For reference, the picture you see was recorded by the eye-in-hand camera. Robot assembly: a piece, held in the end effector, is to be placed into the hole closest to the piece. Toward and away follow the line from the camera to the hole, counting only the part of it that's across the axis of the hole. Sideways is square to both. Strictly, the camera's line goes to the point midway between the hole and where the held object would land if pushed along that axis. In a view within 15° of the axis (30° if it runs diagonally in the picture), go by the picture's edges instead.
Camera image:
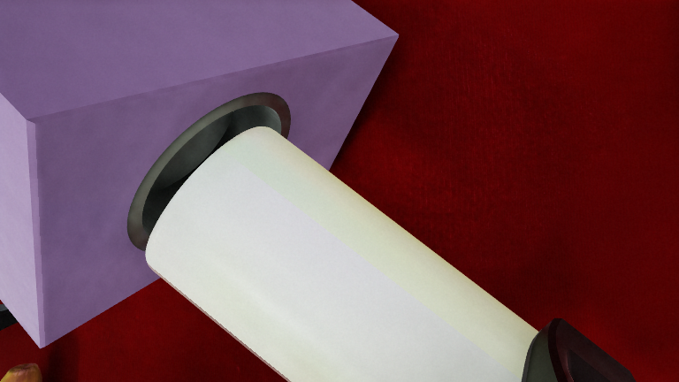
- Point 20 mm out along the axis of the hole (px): x=266, y=219
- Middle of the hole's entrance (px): x=219, y=176
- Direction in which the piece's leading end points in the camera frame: [-0.79, -0.60, 0.10]
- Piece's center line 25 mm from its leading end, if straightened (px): x=277, y=256
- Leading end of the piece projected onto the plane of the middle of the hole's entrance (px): x=196, y=179
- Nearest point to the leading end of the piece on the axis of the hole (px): x=235, y=191
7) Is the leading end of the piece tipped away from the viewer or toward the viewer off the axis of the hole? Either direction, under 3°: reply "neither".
Toward
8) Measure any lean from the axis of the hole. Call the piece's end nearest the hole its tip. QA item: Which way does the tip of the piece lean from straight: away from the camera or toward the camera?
The tip leans 7° toward the camera.
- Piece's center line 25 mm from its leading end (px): x=284, y=251
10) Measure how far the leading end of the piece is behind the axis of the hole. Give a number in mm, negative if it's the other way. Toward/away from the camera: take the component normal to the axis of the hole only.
-8
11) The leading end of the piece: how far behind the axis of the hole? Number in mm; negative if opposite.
-8
